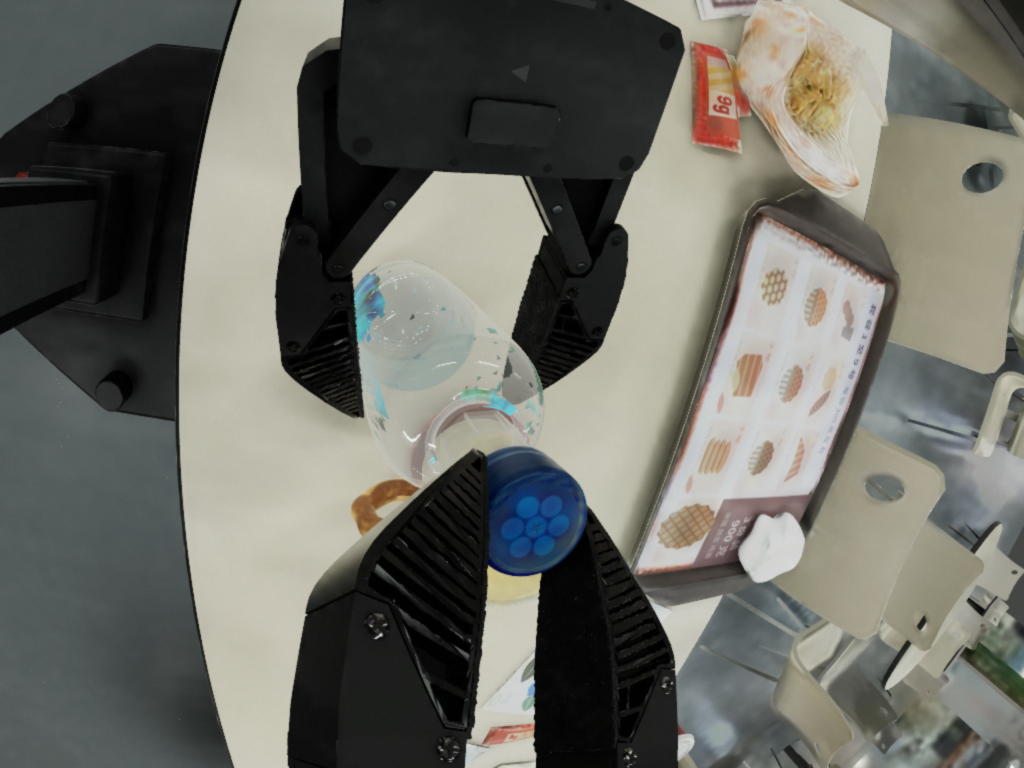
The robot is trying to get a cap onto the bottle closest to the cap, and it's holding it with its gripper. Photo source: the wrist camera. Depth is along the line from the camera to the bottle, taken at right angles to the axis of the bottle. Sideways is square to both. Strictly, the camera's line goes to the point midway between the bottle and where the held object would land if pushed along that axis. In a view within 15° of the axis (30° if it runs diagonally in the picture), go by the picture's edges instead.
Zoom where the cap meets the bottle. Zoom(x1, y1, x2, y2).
zoom(400, 380, 630, 610)
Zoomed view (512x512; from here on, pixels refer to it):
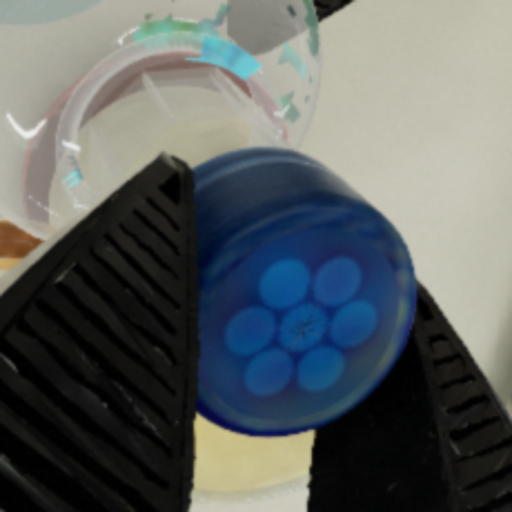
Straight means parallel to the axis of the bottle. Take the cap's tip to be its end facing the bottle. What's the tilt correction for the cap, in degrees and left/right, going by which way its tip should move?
6° right
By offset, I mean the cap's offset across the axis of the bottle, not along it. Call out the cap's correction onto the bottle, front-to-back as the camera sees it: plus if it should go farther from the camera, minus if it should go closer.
-5.4 mm
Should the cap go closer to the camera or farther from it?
Closer
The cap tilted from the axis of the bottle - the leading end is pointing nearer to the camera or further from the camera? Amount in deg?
Further, 5°
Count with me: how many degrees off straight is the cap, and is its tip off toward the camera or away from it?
5 degrees, away from the camera.
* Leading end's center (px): [245, 265]
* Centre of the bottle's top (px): [204, 196]
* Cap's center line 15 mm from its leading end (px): [297, 321]
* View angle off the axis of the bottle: 35°
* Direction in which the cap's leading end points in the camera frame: [-0.38, -0.22, 0.90]
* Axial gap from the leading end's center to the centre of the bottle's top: 9.5 mm
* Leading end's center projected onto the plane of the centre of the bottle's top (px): [221, 226]
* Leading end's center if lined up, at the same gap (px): [227, 235]
